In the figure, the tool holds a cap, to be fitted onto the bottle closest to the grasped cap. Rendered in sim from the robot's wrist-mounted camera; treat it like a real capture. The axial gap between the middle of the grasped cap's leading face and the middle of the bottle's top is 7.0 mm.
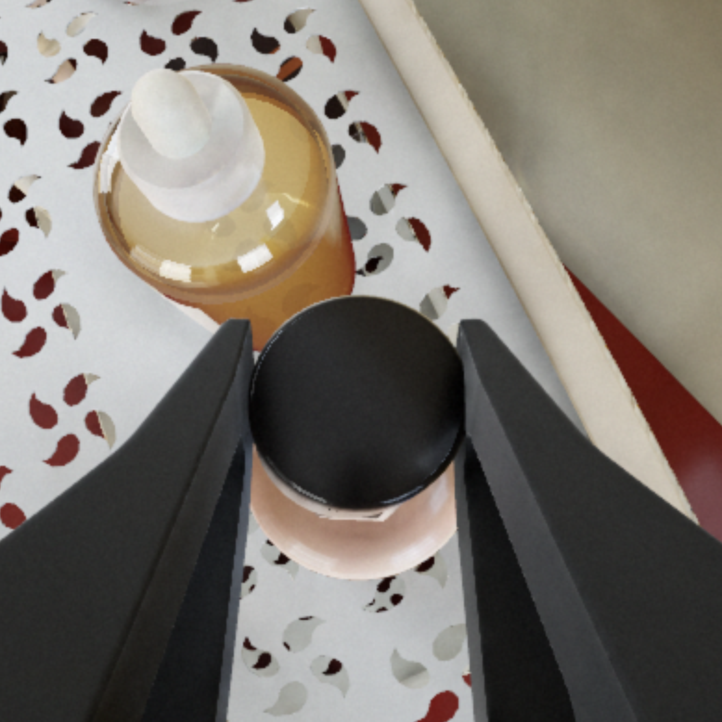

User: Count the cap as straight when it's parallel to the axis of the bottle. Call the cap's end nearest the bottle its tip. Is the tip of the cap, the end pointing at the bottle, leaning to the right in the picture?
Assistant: No
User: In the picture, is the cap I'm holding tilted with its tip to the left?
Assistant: Yes
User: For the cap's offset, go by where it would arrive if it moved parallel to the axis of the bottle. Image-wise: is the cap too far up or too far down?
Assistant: Too far up
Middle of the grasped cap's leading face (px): (349, 423)
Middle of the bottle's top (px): (350, 449)
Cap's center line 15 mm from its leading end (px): (350, 407)
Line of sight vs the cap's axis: 7°
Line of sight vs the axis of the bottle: 7°
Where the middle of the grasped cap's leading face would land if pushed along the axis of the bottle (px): (353, 429)
